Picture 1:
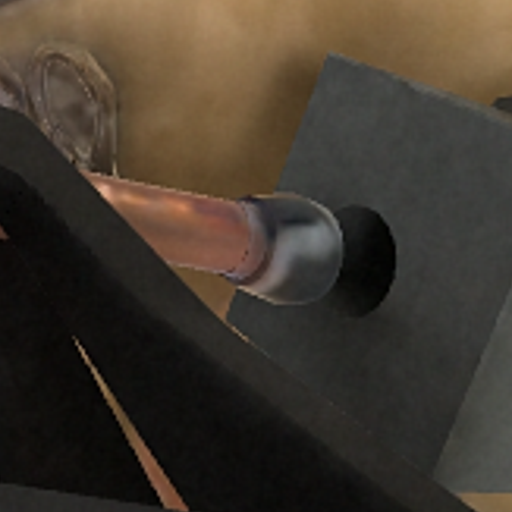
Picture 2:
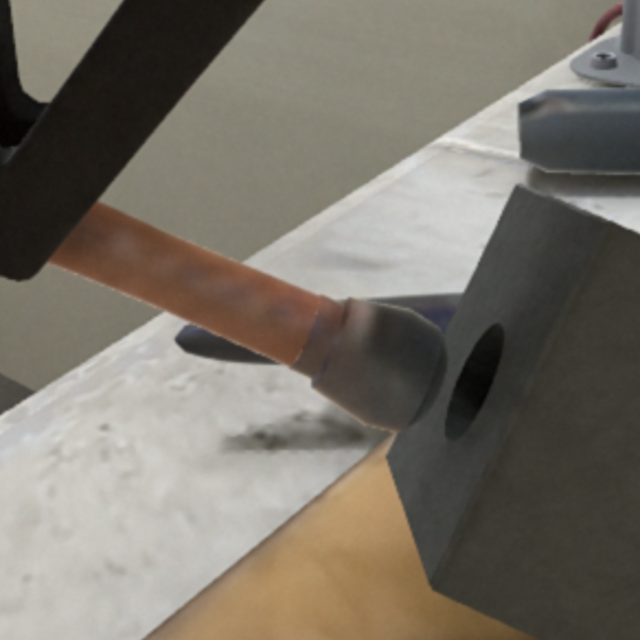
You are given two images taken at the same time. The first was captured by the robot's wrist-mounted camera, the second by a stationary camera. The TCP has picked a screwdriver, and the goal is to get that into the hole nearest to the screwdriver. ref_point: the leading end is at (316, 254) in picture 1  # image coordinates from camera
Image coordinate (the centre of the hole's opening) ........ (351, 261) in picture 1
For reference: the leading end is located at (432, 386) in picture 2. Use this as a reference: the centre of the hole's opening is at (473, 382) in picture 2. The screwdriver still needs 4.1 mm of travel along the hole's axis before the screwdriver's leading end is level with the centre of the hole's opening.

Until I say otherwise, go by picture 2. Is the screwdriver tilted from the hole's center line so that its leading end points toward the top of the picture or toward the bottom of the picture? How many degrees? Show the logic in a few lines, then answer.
Leading end at (432, 386)
30 mm back along its center line: (187, 280)
If it were straight, that would be at (189, 275)
The difference has a component of 5.1 px toward the bottom of the picture
At about 8.81 px/mm, that's 5.1 / 8.81 = 0.6 mm
Its back end leans asin(0.6 / 30) = 1° that way, so its leading end points toward the top of the picture
Final answer: 1° up
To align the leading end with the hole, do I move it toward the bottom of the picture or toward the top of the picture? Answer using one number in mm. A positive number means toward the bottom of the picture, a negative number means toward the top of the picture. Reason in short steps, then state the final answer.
Leading end at (432, 386), hole at (473, 382)
Gap along the axis ≈ 4.1 mm
Pushed straight in, it lands at (466, 401)
Its miss has a component of 20.8 px toward the bottom of the picture
Scale that way ≈ 8.9 px/mm
Offset = 20.8 / 8.9 = 2.3 mm
Final answer: -2.3
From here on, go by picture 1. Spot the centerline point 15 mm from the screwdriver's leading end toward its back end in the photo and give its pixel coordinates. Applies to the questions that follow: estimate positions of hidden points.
(228, 237)
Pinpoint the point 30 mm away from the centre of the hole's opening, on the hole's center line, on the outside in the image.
(172, 226)
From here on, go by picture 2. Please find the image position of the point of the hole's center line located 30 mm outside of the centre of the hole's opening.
(230, 272)
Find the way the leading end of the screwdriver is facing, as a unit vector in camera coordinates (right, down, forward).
[0.92, 0.39, -0.05]
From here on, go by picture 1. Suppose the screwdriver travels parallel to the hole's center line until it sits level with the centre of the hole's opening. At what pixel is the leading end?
(337, 258)
